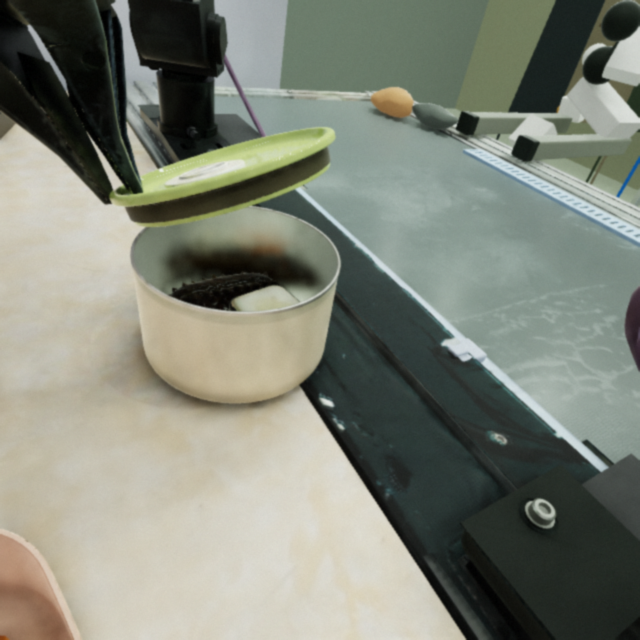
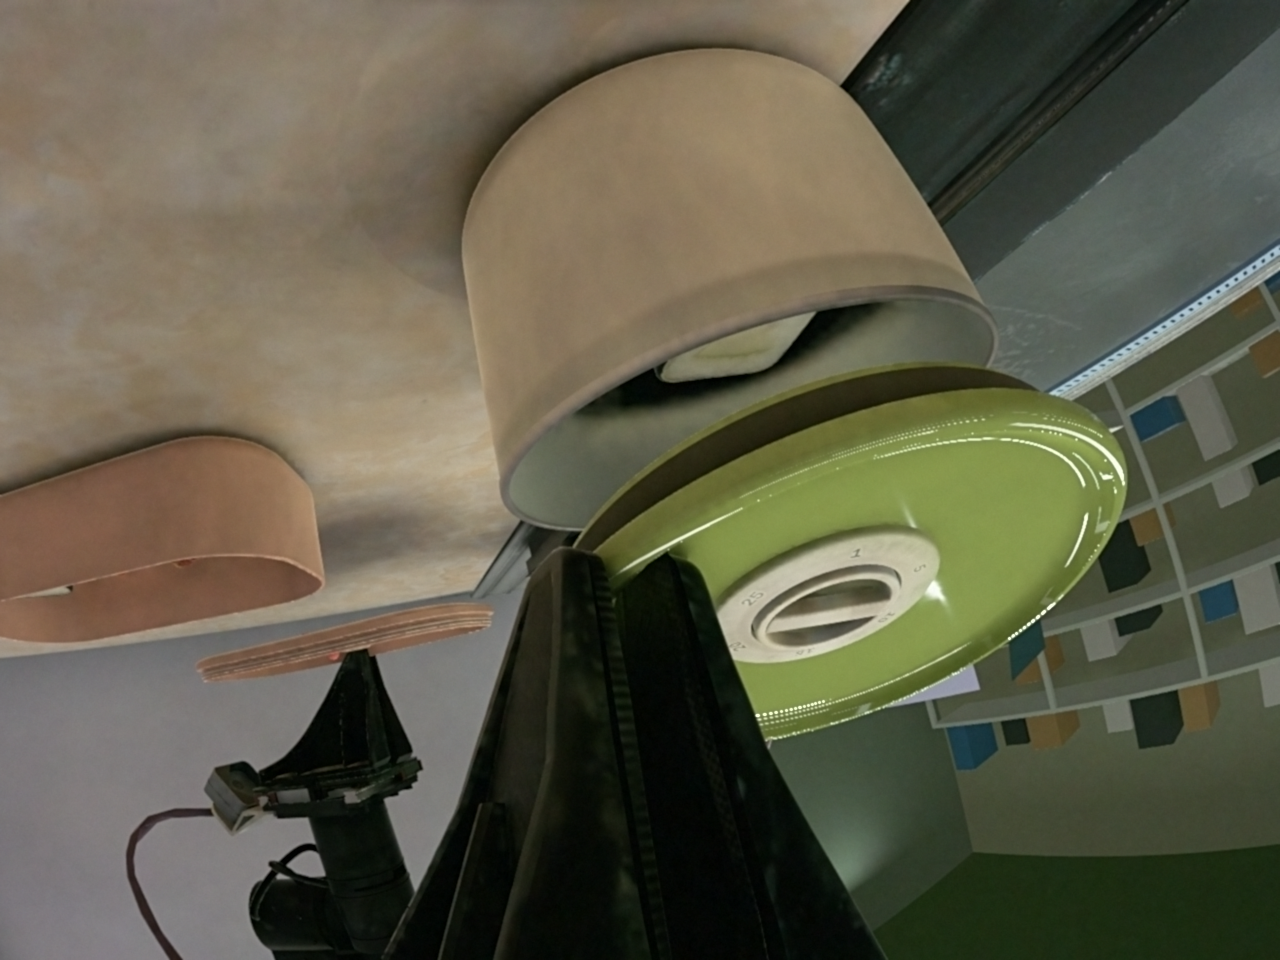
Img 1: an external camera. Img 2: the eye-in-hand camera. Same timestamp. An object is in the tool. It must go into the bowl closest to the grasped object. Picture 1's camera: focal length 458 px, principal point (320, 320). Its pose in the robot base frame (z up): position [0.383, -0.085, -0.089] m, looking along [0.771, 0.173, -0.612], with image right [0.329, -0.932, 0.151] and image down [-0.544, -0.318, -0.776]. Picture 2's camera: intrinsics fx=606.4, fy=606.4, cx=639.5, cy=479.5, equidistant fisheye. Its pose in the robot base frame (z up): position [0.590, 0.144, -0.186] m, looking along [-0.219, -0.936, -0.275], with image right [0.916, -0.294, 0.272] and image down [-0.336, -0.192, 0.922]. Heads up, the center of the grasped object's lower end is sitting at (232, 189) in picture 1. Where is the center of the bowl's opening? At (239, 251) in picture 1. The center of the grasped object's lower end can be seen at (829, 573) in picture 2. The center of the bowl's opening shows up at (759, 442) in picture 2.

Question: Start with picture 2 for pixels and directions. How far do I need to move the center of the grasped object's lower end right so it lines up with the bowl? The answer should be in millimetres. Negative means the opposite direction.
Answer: -5.0
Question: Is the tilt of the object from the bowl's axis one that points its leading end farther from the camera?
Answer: yes
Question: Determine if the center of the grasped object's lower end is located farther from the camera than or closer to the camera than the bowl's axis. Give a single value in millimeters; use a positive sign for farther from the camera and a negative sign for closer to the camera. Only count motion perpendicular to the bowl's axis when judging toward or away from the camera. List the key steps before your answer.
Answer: Picture 2: leading end at (829, 573), bowl at (759, 442)
Picture 1: leading end at (232, 189), bowl at (239, 251)
Let g be the gap along the axis, d the offset away from picture 2's camera, and s the offset to the right in picture 2
s ≈ 5.0 mm
In picture 2 it looks 29.1 mm out along the axis: 0.96 g + 0.27 d - 0.01 s = 29.1
In picture 1 it looks -5.1 mm across the axis (right is positive): 0.9 d + 0.43 s = -5.1
Solving: g = 32.6 mm, d = -8.1 mm
Answer: -8.1
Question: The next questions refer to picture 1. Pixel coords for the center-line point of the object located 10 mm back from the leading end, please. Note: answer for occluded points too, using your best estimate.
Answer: (226, 170)
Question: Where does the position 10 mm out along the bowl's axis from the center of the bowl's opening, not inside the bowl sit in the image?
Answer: (240, 235)
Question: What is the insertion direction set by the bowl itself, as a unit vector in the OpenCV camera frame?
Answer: [-0.15, 0.78, 0.61]
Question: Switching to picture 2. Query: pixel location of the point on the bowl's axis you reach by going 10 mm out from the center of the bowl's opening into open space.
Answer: (774, 483)
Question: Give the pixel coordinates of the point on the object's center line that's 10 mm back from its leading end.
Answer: (845, 616)
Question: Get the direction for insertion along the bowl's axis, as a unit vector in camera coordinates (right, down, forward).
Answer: [-0.27, -0.92, 0.27]
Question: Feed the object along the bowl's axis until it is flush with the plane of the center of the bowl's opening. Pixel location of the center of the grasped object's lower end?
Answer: (777, 424)
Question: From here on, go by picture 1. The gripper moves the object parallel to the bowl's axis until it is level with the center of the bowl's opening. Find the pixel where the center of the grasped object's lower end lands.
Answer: (230, 243)
